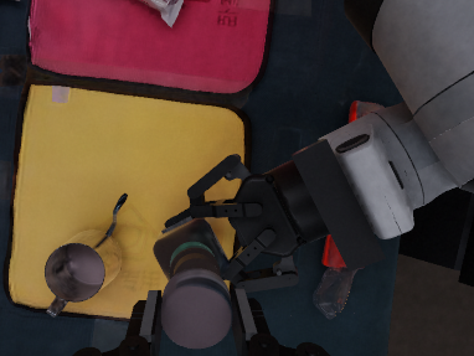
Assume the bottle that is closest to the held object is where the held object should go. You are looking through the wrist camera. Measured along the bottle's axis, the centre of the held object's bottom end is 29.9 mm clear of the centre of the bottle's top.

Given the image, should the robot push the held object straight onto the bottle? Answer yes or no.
No. Swing the held object's rear end 3 degrees right and 11 degrees to the near side, pivoting on its leading end. Shift the held object 2 mm right and 2 mm to the near side. Then push it straight on.
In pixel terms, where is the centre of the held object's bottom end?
(196, 298)
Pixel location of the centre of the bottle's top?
(196, 281)
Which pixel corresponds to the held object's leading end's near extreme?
(191, 267)
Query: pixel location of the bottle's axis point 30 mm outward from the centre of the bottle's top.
(198, 295)
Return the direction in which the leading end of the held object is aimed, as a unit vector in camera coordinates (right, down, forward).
[-0.02, -0.23, 0.97]
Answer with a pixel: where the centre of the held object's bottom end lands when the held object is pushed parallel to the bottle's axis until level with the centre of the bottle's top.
(194, 284)
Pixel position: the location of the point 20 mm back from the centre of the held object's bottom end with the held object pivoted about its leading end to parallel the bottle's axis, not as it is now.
(197, 311)
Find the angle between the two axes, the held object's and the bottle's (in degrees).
12 degrees
